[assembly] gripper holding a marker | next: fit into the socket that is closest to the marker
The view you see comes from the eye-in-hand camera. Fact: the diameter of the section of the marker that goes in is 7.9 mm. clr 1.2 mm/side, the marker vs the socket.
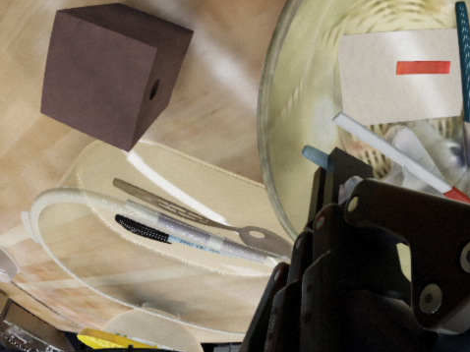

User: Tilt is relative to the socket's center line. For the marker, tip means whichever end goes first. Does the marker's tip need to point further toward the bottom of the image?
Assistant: Yes
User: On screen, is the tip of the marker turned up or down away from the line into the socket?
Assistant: up
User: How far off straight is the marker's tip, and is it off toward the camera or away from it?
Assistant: 6°, away from the camera
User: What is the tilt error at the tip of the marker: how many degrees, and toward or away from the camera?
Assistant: 6° away from the camera
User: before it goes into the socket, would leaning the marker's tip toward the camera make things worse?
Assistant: no
